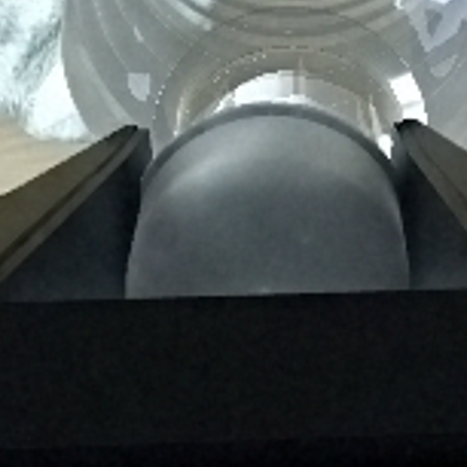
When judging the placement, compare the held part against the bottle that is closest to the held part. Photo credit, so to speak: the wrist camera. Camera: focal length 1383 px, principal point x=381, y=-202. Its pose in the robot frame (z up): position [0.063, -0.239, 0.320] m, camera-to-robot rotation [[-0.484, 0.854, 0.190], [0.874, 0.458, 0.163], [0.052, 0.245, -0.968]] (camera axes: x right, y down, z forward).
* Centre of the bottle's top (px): x=289, y=190
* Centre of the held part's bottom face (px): x=271, y=236
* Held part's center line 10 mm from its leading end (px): x=268, y=287
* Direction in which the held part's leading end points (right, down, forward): [-0.06, -0.16, 0.99]
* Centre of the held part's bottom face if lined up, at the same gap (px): x=288, y=214
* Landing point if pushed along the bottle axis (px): x=272, y=211
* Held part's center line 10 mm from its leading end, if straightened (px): x=268, y=295
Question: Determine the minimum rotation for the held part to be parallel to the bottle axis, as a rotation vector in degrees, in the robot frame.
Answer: [-2, 4, 0]
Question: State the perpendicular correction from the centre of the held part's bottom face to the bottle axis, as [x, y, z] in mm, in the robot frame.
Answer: [-3.0, 0.4, 0.0]
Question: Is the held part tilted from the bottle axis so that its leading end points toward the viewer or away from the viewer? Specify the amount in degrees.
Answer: 5 degrees away
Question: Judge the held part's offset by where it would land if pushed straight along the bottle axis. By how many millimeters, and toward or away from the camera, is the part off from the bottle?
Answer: 2 mm away from the camera.
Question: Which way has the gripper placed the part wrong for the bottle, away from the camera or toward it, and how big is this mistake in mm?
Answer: Away from the camera, 2 mm.
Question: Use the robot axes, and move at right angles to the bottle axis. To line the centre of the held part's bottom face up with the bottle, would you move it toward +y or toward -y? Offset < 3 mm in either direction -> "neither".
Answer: neither
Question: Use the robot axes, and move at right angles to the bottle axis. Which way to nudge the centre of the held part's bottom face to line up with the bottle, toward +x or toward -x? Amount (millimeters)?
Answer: 3 mm -x
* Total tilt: 5 degrees
